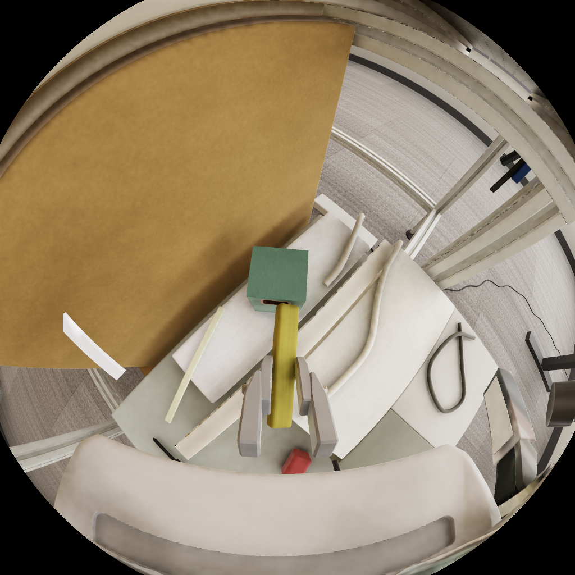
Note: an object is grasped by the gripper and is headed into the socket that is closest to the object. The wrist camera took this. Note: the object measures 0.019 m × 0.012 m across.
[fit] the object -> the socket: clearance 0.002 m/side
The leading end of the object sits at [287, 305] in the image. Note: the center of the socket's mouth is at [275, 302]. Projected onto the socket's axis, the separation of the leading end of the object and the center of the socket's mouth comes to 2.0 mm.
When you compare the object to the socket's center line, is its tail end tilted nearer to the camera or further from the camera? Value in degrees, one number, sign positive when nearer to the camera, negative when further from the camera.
5
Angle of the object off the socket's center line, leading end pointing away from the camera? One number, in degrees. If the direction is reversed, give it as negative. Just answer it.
5
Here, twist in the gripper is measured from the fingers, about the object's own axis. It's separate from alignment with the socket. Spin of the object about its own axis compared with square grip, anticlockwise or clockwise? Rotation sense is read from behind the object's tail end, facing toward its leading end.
clockwise
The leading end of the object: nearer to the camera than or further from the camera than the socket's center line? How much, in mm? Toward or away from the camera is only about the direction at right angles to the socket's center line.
Can't tell exactly from this view: probably between 14.0 mm nearer and 4.0 mm further. A closer look or another angle would help.
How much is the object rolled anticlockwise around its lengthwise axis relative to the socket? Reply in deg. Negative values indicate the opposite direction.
-23
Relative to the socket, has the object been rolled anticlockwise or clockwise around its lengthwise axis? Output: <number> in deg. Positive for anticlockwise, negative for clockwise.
-23
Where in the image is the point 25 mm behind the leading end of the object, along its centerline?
[285, 333]
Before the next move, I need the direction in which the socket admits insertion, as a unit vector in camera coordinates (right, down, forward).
[0.08, -0.96, 0.28]
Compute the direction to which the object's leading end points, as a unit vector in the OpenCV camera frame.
[0.07, -0.93, 0.36]
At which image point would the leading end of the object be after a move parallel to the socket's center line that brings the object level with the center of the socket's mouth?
[287, 303]
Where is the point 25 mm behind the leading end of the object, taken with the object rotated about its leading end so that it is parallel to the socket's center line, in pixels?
[285, 333]
